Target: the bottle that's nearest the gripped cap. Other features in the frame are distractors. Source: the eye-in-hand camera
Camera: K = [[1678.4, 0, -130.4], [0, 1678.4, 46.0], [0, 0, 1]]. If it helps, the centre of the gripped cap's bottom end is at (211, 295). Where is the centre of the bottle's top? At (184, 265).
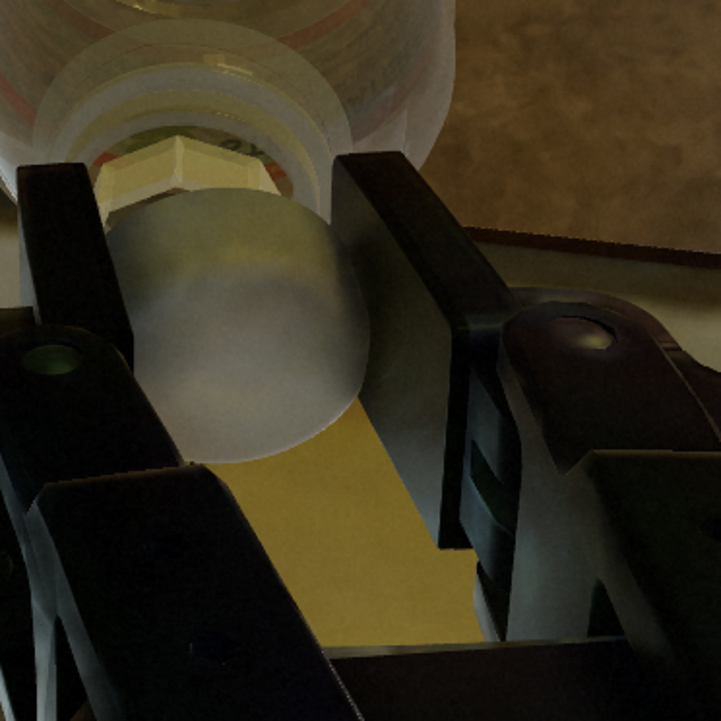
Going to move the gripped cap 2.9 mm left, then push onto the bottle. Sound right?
No. Tilt the gripped cap's tail end 10.5° left, pivoting on its leading end. Then make that move, and slide it straight on.
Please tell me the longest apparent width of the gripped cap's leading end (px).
282 px
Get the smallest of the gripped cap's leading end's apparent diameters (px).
208 px
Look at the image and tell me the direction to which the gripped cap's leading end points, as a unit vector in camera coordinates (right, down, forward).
[0.00, -0.54, 0.84]
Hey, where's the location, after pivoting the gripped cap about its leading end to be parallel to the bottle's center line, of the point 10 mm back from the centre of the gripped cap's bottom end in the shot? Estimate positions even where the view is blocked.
(210, 362)
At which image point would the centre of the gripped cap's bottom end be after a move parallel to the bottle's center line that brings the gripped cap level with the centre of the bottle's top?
(212, 262)
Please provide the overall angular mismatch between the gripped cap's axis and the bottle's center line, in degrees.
10.6°
